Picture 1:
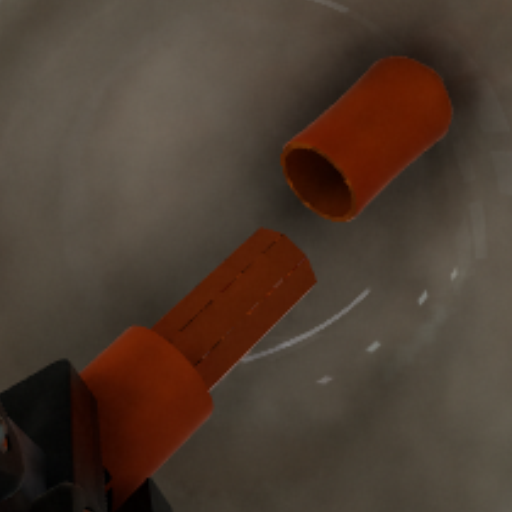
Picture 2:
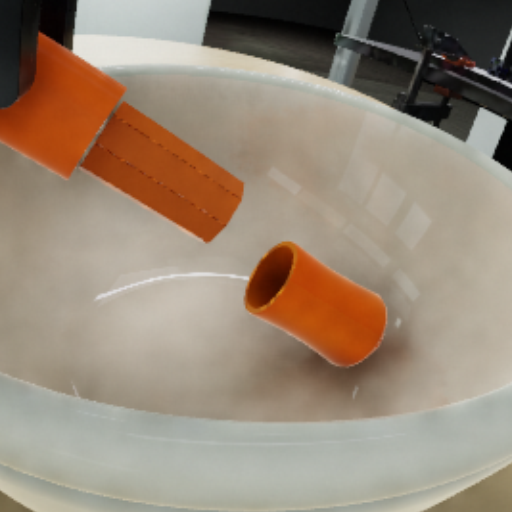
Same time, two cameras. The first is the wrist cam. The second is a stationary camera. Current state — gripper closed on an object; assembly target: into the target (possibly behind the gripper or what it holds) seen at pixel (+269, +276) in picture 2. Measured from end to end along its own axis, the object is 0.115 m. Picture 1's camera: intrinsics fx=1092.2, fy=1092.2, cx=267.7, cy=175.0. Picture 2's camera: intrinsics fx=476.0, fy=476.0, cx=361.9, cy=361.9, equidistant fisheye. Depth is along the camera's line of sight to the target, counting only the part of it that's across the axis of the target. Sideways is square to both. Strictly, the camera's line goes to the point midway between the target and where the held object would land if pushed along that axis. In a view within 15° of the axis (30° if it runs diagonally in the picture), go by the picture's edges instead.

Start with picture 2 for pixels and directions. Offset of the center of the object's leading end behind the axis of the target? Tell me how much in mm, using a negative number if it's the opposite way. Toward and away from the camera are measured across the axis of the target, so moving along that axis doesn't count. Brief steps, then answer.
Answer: Picture 2: leading end at (221, 212), target at (269, 276)
Picture 1: leading end at (284, 260), target at (318, 182)
Let g be the gap along the axis, d the offset away from picture 2's camera, and s the offset downward in picture 2
s ≈ -5.6 mm
In picture 2 it looks 13.8 mm out along the axis: 0.9 g + 0.44 d + 0.01 s = 13.8
In picture 1 it looks 5.5 mm across the axis (down is positive): -1.0 d - 0.02 s = 5.5
Solving: g = 18.0 mm, d = -5.4 mm
Final answer: -5.4

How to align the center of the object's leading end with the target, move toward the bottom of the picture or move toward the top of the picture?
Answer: down

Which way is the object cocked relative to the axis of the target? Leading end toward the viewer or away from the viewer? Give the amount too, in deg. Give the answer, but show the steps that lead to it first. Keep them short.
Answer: If it were straight, the object would be seen about 73° from end-on
It's seen about 72° from end-on
Its tail end leans 73 - 72 = 1° toward the viewer, so its leading end points away from the viewer
Final answer: away, 1°
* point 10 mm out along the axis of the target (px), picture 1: (281, 216)
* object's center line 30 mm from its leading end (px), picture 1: (155, 384)
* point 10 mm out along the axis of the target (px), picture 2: (231, 253)
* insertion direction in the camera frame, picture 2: [0.66, 0.37, 0.66]
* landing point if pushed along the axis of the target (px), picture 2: (294, 259)
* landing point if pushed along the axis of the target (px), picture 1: (352, 195)
